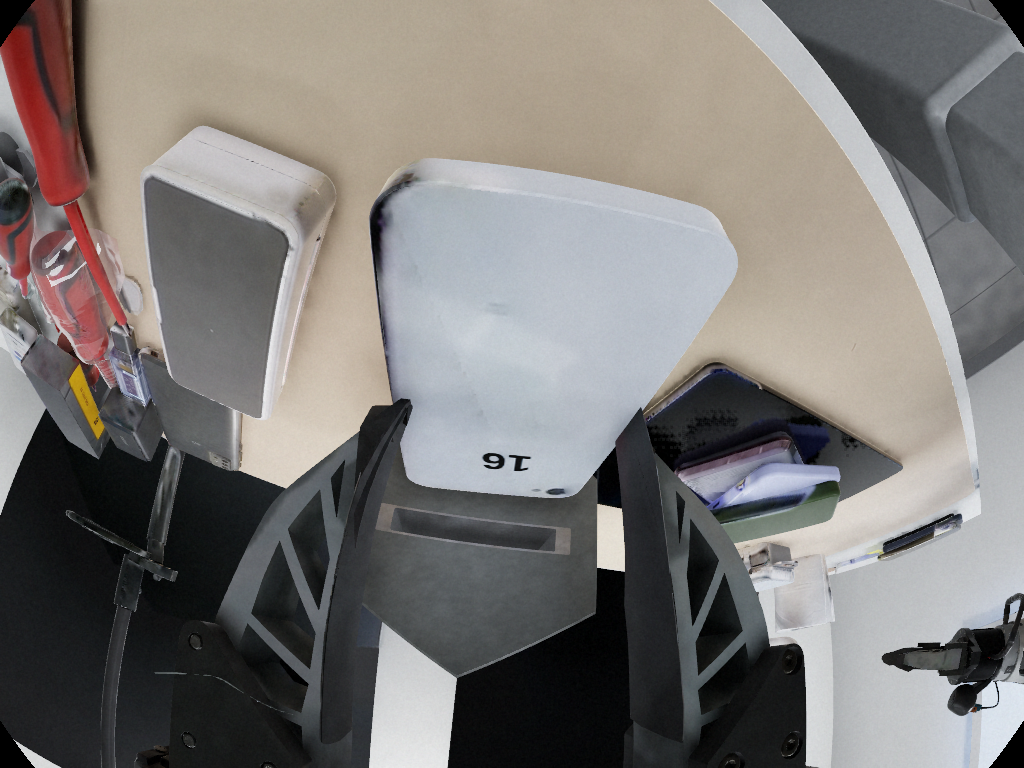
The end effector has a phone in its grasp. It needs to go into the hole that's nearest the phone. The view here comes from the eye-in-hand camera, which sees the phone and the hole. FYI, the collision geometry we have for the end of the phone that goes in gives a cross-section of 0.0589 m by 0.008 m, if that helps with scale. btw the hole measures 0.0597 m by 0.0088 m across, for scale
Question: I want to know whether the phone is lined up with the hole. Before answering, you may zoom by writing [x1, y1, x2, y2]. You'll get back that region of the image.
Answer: [160, 20, 760, 620]
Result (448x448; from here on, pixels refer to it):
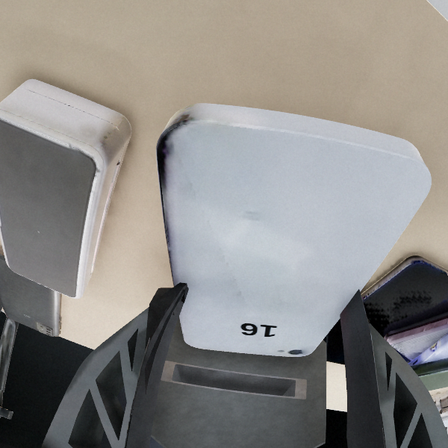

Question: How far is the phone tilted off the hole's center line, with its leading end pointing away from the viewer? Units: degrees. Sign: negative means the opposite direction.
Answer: 0

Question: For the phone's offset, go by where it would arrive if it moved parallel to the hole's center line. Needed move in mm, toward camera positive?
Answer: 16.1 mm

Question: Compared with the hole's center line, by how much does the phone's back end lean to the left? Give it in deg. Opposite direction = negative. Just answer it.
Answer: -1

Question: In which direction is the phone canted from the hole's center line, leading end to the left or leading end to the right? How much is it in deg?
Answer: Left, 1°

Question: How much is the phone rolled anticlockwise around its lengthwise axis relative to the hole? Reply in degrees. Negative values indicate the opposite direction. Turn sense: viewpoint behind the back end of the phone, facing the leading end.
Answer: 3

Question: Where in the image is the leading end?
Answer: [247, 346]

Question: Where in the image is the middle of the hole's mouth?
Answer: [234, 381]

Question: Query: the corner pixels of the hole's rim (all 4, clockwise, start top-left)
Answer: [175, 363], [295, 379], [294, 396], [171, 380]

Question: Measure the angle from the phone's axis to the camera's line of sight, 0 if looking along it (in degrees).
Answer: 22°

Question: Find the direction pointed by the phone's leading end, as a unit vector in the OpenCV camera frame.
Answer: [-0.14, 0.56, 0.81]

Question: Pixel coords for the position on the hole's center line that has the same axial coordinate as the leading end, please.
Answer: [235, 376]

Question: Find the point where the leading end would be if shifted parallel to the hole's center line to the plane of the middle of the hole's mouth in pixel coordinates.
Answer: [246, 352]

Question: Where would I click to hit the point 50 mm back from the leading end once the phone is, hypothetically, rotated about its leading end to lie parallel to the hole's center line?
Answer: [261, 291]
